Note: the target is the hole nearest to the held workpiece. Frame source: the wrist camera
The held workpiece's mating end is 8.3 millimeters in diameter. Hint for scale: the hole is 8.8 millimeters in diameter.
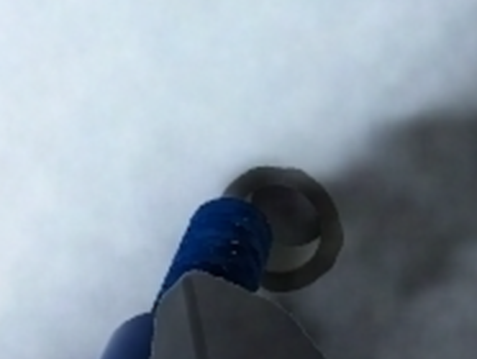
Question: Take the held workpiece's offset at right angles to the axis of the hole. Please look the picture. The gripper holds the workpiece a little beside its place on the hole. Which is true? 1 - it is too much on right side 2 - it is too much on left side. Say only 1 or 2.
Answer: 2
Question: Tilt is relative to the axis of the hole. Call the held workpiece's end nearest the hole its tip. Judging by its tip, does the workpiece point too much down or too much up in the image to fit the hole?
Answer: up
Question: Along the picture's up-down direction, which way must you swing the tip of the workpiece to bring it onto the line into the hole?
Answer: Downward
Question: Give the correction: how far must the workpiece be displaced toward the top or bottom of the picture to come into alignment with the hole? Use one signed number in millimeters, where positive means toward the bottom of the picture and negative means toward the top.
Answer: +0.6 mm
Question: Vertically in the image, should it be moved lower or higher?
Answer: Lower
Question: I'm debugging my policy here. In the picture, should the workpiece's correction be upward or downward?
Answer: Downward
